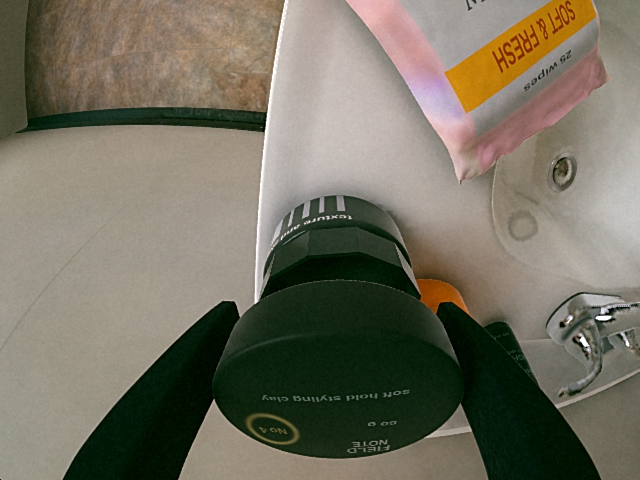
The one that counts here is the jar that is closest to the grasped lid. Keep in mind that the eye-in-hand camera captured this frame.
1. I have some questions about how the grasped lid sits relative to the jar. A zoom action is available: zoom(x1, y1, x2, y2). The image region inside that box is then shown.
zoom(190, 170, 500, 480)
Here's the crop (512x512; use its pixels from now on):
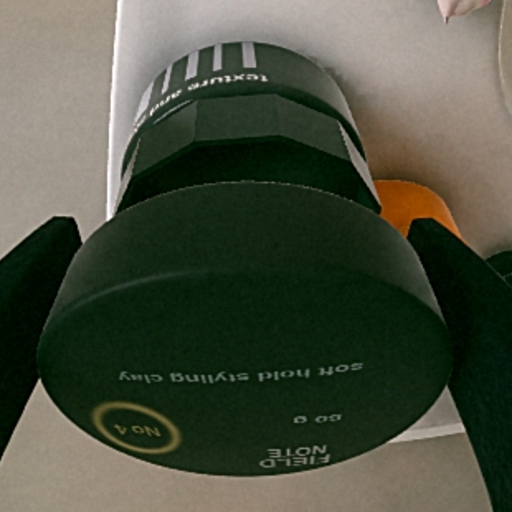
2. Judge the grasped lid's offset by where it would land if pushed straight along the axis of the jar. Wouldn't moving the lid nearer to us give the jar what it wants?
No
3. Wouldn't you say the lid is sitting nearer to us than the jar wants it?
Yes
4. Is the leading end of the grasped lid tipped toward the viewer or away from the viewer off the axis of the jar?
Away
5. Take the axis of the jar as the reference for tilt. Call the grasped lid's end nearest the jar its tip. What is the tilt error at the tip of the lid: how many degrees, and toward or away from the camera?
8° away from the camera
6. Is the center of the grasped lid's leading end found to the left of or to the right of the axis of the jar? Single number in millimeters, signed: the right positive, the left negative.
-0.9
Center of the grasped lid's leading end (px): x=245, y=327
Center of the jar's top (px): x=246, y=244
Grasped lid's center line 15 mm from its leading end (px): x=244, y=390
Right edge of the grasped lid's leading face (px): x=420, y=314
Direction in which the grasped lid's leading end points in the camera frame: [0.05, -0.43, 0.90]
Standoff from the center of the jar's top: 25.3 mm
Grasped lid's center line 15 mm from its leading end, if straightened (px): x=246, y=395
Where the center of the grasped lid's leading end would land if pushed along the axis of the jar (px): x=242, y=235
